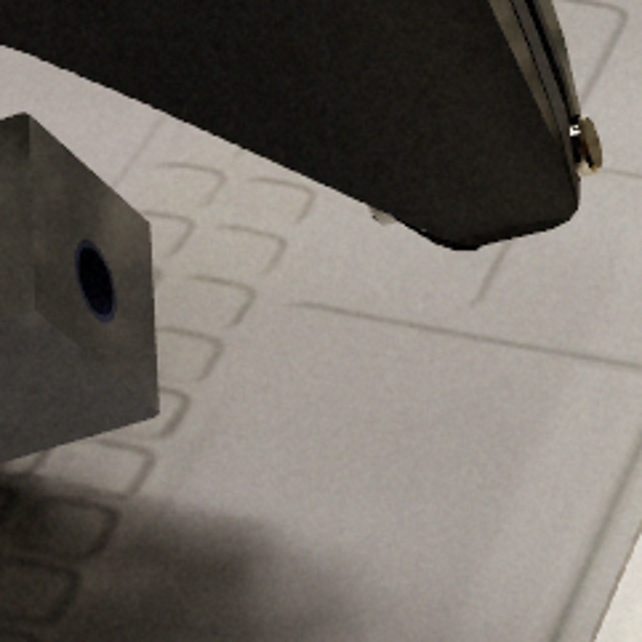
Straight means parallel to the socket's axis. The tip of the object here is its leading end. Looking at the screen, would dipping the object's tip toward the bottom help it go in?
Yes
